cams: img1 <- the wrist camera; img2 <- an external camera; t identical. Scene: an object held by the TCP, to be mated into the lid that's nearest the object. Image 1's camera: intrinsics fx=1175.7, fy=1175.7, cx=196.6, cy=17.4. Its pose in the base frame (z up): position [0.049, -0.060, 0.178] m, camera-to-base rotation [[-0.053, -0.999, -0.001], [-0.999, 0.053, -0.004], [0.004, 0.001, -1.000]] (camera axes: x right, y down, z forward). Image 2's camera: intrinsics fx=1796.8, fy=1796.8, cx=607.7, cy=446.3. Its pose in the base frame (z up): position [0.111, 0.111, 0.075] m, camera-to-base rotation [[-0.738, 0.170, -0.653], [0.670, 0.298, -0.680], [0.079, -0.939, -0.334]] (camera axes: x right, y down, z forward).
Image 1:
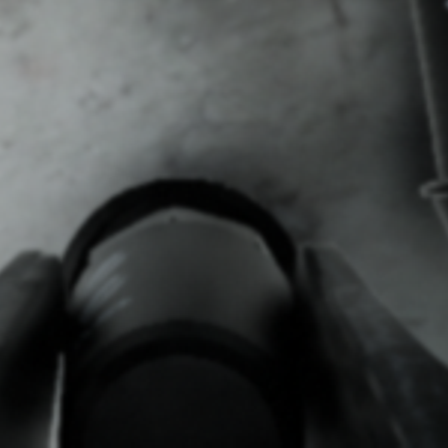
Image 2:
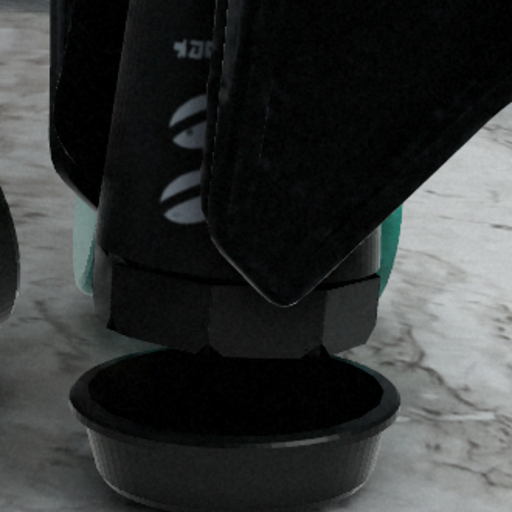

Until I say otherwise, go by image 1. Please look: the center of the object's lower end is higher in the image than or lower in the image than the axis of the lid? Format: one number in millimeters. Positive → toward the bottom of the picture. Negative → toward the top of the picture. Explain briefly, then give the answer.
Leading end at (183, 316), lid at (181, 306)
Gap along the axis ≈ 7.6 mm
Pushed straight in, it lands at (184, 302)
Its miss has a component of 3.8 px toward the top of the picture
Scale that way ≈ 7.03 px/mm
Offset = 3.8 / 7.03 = 0.5 mm
Answer: -0.5
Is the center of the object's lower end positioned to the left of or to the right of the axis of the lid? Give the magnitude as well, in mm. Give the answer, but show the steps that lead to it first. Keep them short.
Leading end at (183, 316), lid at (181, 306)
Gap along the axis ≈ 7.6 mm
Pushed straight in, it lands at (184, 302)
Its miss has a component of 2.3 px to the right
Scale that way ≈ 7.03 px/mm
Offset = 2.3 / 7.03 = 0.3 mm
Answer: right, 0.3 mm
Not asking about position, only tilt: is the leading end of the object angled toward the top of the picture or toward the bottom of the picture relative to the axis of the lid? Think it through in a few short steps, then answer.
Leading end at (183, 316)
30 mm back along its center line: (182, 406)
If it were straight, that would be at (181, 385)
The difference has a component of 21.4 px toward the bottom of the picture
At about 9.06 px/mm, that's 21.4 / 9.06 = 2.4 mm
Its back end leans asin(2.4 / 30) = 5° that way, so its leading end points toward the top of the picture
Answer: up
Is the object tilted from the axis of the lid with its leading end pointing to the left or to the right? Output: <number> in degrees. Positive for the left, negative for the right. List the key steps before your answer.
Leading end at (183, 316)
30 mm back along its center line: (182, 406)
If it were straight, that would be at (181, 385)
The difference has a component of 0.4 px to the right
At about 9.07 px/mm, that's 0.4 / 9.07 = 0.0 mm
Its back end leans asin(0.0 / 30) = 0° that way
Answer: 0
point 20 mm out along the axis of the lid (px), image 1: (180, 345)
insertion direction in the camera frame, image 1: [0.00, 0.00, 1.00]
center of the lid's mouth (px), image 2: (238, 388)
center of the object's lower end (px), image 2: (232, 322)
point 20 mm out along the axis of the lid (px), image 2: (239, 213)
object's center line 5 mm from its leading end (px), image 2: (236, 278)
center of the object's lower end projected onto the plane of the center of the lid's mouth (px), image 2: (232, 388)
